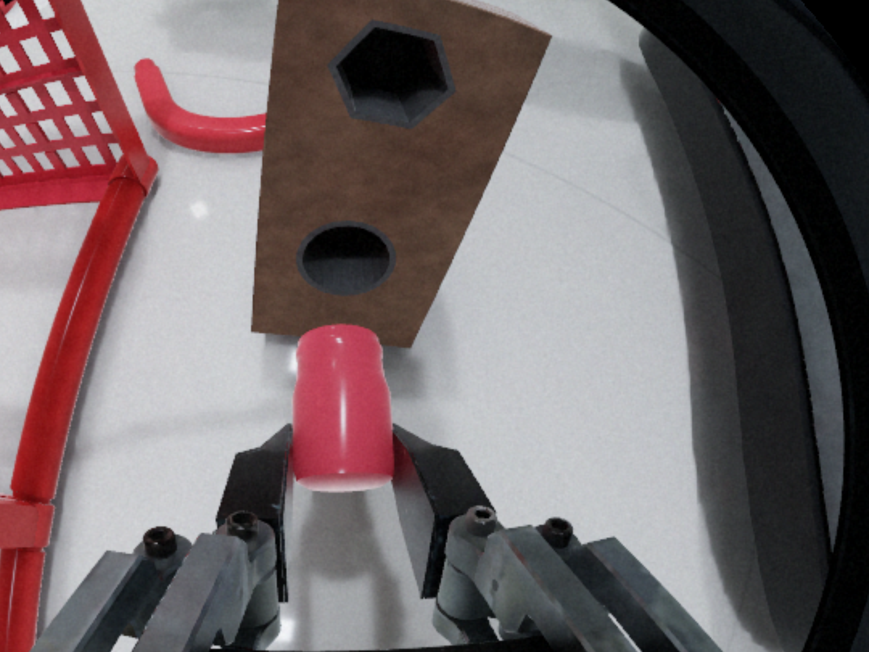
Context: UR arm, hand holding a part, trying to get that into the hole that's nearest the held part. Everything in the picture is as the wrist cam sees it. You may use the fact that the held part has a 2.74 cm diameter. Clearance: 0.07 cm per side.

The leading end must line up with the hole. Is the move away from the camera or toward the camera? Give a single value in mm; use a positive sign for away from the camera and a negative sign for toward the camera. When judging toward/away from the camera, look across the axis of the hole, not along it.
-3.2
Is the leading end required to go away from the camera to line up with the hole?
No
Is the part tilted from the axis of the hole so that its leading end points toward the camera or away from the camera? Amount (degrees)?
Toward, 14 degrees
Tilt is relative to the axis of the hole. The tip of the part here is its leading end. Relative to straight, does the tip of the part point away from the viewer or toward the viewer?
toward
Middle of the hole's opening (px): (346, 260)
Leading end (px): (338, 343)
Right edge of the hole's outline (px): (389, 259)
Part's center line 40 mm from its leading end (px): (344, 479)
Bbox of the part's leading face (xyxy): [297, 324, 378, 359]
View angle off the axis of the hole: 40 degrees
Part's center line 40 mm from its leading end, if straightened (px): (341, 467)
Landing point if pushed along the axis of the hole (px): (335, 268)
